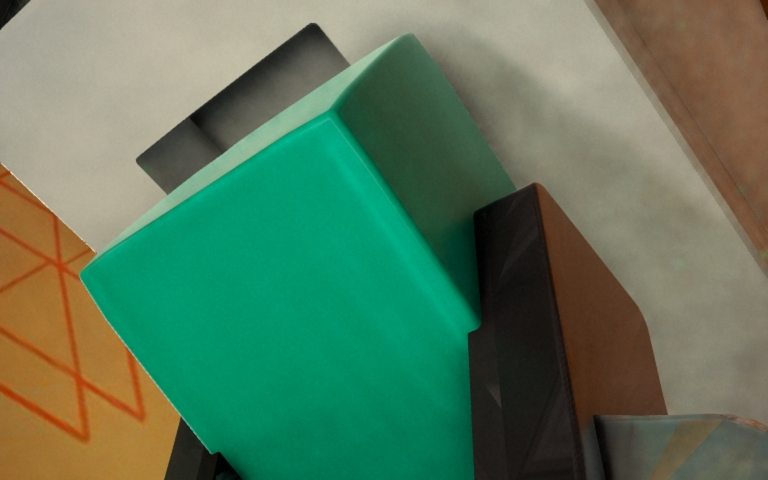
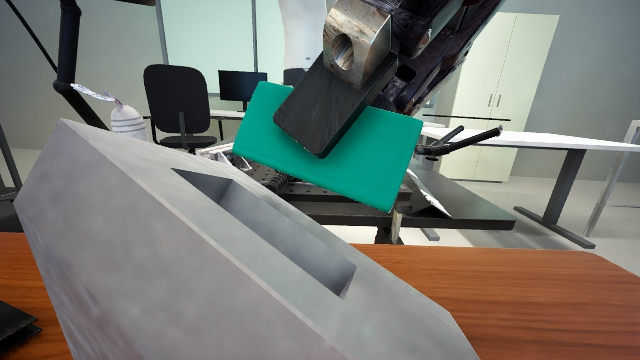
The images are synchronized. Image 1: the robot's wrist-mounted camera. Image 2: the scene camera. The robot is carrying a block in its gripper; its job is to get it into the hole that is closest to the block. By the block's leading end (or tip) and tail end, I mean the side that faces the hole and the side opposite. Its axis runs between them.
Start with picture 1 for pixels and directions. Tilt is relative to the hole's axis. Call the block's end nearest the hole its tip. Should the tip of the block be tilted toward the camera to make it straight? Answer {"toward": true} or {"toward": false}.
{"toward": true}

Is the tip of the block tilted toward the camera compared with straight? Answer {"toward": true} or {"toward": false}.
{"toward": false}

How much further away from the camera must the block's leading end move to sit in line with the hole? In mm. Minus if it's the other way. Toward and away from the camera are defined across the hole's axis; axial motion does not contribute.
+8

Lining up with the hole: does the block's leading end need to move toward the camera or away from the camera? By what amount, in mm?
away, 8 mm

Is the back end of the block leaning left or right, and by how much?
Left, 8°

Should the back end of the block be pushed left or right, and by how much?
Right, 8°

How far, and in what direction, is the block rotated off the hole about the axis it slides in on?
2 degrees clockwise
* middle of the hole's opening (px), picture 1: [374, 271]
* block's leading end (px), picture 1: [454, 318]
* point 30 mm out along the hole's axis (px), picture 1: [336, 433]
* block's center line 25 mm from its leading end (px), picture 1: [405, 457]
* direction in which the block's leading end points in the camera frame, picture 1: [0.24, -0.41, 0.88]
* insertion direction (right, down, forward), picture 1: [0.13, -0.54, 0.83]
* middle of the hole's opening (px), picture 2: [270, 221]
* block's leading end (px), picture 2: [312, 183]
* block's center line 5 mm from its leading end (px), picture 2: [317, 171]
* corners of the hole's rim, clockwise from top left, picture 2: [167, 166], [232, 179], [357, 266], [343, 300]
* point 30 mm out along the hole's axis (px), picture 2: [317, 143]
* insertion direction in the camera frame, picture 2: [-0.51, 0.86, 0.03]
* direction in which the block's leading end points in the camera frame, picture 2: [-0.35, 0.93, -0.01]
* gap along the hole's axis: 17 mm
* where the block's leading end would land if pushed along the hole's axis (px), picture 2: [289, 221]
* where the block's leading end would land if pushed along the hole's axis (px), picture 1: [462, 236]

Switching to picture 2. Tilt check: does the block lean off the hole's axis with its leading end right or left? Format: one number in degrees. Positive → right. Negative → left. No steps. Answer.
+10

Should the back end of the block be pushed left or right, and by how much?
Right, 10°

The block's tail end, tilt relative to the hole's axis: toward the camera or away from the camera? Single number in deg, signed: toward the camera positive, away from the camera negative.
-3

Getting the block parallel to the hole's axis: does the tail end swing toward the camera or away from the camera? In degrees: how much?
toward, 3°
